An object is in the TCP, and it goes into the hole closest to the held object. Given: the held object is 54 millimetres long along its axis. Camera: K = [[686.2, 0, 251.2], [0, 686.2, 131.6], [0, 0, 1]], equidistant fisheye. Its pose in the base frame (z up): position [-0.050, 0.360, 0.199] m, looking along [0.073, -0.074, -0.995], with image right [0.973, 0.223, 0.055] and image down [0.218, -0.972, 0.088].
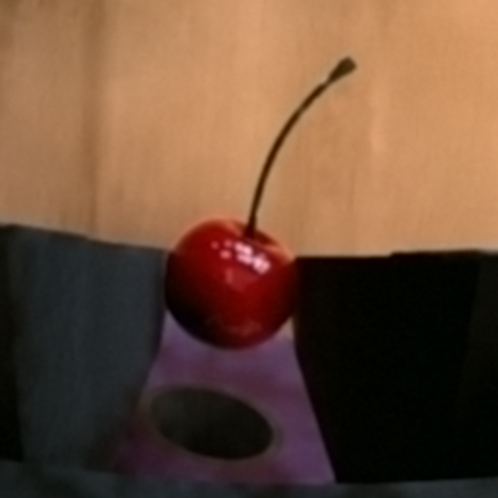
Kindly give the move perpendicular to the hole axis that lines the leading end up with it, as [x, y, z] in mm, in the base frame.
[4.7, 0.0, -2.7]
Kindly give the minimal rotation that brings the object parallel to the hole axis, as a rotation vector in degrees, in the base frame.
[-2, 0, 11]
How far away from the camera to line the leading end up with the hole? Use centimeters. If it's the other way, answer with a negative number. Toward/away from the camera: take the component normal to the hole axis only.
0.31
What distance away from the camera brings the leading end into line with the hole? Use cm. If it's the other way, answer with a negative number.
0.31
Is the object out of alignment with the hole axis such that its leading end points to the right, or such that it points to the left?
left
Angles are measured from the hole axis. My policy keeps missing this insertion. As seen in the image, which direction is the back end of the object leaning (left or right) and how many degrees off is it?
Right, 11 degrees
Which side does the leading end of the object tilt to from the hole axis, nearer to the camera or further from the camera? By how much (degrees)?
further, 1°
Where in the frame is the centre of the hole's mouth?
[210, 421]
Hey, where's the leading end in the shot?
[206, 335]
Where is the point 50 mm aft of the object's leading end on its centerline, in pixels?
[327, 72]
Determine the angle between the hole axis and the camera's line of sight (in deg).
61°
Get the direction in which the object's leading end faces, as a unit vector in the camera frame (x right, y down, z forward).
[-0.41, 0.91, 0.09]
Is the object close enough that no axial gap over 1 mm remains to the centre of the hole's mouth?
no
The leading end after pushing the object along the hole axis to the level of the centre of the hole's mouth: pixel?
[185, 423]
